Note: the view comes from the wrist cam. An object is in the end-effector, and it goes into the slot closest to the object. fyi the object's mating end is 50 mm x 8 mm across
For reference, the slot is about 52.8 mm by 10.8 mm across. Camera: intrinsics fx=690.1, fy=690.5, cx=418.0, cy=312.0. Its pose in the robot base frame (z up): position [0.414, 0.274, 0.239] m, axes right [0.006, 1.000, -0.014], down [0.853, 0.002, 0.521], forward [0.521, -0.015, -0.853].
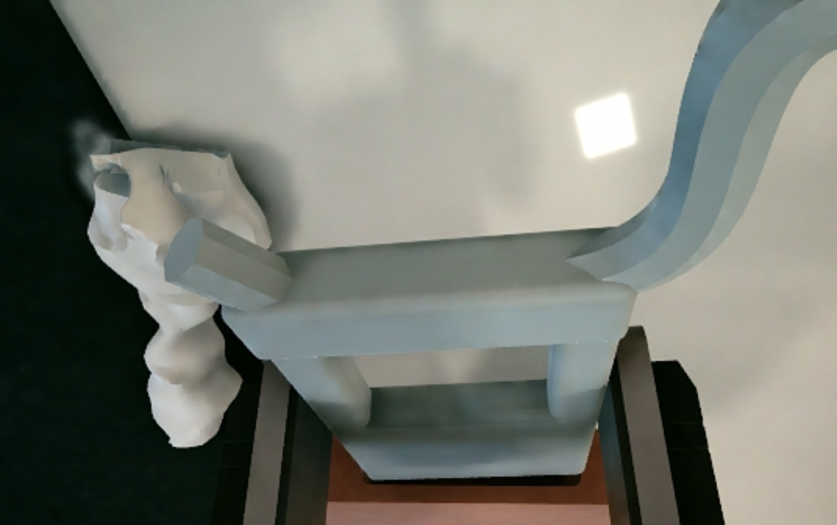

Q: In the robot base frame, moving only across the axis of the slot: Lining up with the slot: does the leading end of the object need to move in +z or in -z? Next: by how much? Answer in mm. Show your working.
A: Move right ≈ -0.9 mm, along [0.07, 0.99, 0.15]
Move away from the camera ≈ 1.6 mm, along [-0.41, 0.17, -0.89]
z: -0.9 × 0.15 + 1.6 × -0.89 = -1.6 mm
Final answer: 1.6 mm -z
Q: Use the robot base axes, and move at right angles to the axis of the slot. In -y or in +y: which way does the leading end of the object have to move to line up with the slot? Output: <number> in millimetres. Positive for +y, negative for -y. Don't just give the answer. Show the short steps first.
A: Move right ≈ -0.9 mm, along [0.07, 0.99, 0.15]
Move away from the camera ≈ 1.6 mm, along [-0.41, 0.17, -0.89]
y: -0.9 × 0.99 + 1.6 × 0.17 = -0.6 mm
Final answer: -0.6
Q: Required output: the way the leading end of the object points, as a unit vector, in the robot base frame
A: [0.85, 0.13, -0.52]
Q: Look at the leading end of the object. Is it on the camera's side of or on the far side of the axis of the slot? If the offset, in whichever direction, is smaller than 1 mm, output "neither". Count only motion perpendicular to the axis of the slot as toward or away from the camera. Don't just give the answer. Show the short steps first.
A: Leading end at [474, 461], slot at [470, 463]
Gap along the axis ≈ 5.6 mm
Pushed straight in, it lands at [473, 470]
Its miss has a component of 6.2 px towards the camera
Scale that way ≈ 3.94 px/mm
Offset = 6.2 / 3.94 = 1.6 mm
Final answer: Camera's side
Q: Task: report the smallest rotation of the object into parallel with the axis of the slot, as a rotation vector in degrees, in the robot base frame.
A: [-3, -6, -7]
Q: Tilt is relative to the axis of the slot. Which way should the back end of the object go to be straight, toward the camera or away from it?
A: Away from the camera, by 8°.
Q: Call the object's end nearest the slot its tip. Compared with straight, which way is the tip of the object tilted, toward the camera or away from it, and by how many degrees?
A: Away from the camera, 8°
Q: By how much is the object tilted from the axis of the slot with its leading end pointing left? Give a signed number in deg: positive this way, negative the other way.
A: -6
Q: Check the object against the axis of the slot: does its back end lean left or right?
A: Left
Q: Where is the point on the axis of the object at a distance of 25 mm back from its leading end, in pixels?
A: [465, 429]
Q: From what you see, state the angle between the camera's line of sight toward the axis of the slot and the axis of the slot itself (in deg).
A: 22
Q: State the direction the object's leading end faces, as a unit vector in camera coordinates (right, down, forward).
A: [0.14, 0.45, 0.88]
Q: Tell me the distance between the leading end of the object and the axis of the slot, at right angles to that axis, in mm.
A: 1.8
